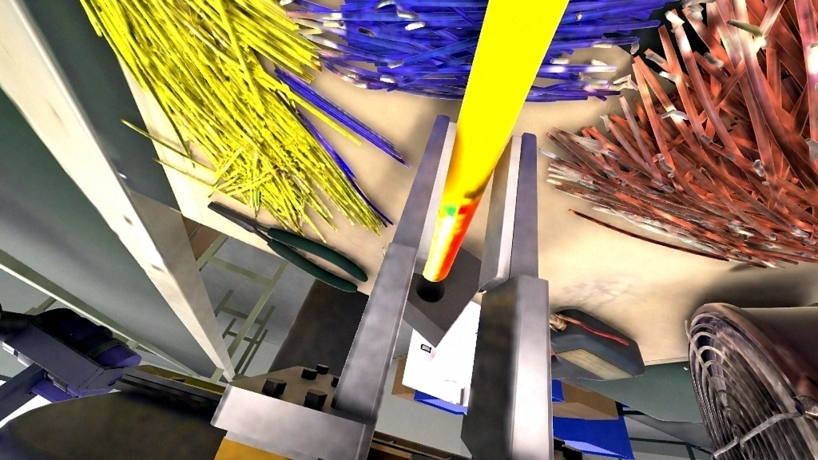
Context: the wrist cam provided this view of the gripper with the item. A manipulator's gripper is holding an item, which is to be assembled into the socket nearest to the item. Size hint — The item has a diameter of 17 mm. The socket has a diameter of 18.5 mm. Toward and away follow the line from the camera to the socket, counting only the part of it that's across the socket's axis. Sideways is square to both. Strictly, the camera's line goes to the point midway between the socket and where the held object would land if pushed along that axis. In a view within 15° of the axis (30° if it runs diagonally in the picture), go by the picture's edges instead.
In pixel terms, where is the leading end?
(433, 270)

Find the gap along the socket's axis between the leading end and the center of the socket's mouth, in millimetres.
11.9 mm

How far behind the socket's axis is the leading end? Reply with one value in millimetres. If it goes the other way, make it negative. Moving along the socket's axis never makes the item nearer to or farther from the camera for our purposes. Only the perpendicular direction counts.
5.7

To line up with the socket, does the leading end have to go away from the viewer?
no

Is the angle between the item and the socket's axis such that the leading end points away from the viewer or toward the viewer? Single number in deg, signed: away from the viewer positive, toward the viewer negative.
1.0

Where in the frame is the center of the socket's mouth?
(430, 288)

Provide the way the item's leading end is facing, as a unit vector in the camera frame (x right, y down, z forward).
[-0.10, 0.61, 0.78]

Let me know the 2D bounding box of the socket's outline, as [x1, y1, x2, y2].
[415, 275, 444, 302]

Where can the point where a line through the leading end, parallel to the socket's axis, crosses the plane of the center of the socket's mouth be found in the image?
(430, 279)

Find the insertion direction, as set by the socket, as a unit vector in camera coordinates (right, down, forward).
[-0.10, 0.63, 0.77]

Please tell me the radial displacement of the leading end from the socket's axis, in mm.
5.9 mm
